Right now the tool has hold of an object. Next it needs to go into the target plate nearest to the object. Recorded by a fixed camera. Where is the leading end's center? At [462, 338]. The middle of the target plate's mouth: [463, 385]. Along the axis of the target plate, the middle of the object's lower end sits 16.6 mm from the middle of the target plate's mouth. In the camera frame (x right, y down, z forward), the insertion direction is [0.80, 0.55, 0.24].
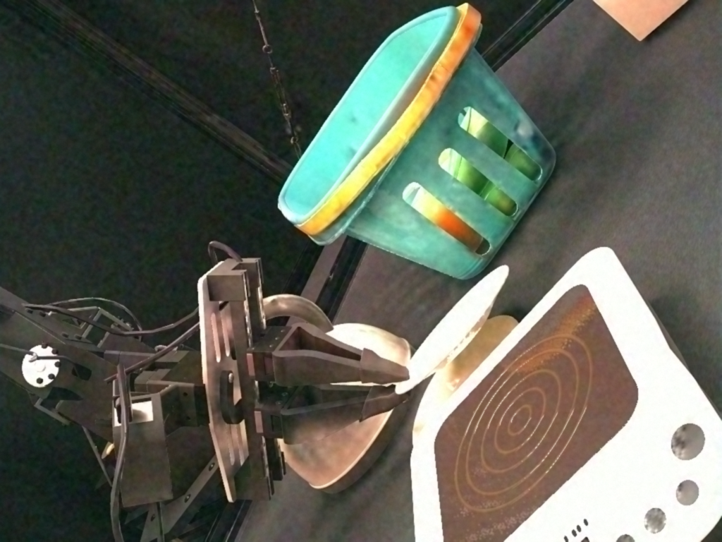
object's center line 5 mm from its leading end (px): [456, 333]
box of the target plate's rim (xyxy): [415, 319, 516, 453]
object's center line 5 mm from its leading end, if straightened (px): [455, 334]
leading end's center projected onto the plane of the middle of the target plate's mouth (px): [484, 353]

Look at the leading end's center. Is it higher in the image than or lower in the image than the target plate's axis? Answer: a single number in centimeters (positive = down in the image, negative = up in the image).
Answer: -2.21

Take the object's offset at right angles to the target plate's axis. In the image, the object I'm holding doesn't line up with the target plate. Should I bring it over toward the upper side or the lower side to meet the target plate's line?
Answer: lower

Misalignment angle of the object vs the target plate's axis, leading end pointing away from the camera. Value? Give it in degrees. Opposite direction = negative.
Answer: -12

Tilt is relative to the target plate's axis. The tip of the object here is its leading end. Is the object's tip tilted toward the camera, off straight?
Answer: Yes.

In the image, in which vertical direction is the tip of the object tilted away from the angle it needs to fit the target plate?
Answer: Down

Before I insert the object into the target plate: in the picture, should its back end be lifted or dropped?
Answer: Dropped
